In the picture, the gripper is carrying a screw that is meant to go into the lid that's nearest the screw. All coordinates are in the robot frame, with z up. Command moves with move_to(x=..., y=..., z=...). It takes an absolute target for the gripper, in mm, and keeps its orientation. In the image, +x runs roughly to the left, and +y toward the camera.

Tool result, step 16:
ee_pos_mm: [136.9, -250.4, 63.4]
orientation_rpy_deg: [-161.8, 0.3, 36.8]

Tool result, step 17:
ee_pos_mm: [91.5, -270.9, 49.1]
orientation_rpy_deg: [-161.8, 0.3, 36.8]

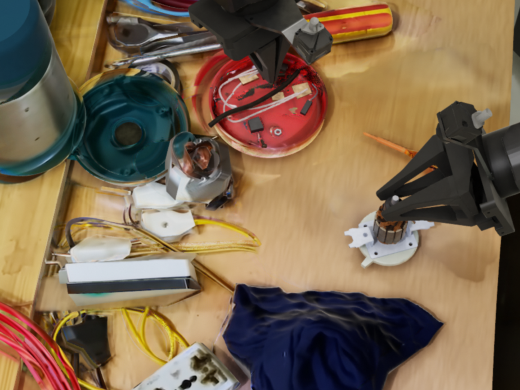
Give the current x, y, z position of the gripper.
[91.5, -270.9, 49.1]
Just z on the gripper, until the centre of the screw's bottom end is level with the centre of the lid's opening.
move_to(x=91.5, y=-270.9, z=46.1)
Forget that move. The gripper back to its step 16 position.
move_to(x=136.9, y=-250.4, z=63.4)
